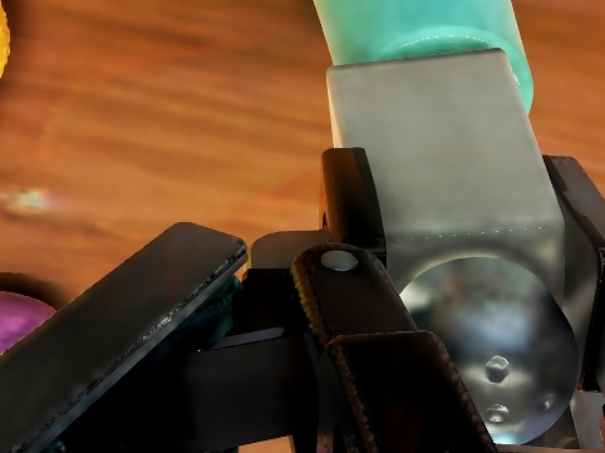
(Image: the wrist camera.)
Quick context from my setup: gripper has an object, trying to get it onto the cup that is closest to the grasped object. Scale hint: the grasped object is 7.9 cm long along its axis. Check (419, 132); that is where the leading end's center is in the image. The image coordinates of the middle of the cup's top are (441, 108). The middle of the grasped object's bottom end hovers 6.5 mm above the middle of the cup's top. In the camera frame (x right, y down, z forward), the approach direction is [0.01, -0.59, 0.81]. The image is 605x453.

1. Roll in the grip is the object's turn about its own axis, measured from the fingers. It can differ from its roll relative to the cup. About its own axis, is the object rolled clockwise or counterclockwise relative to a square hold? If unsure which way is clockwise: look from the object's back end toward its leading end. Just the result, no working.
counterclockwise
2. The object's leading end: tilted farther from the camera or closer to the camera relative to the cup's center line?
farther
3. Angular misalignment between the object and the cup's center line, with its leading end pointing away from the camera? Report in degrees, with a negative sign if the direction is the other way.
12
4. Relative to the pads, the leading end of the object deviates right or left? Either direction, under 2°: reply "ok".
ok
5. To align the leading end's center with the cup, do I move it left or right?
right
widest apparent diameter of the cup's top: 183 px
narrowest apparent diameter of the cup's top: 141 px
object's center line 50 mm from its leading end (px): (459, 280)
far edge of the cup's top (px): (457, 173)
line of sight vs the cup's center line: 39°
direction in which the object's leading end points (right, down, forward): [0.06, -0.42, 0.90]
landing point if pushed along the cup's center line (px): (414, 113)
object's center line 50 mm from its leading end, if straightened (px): (466, 327)
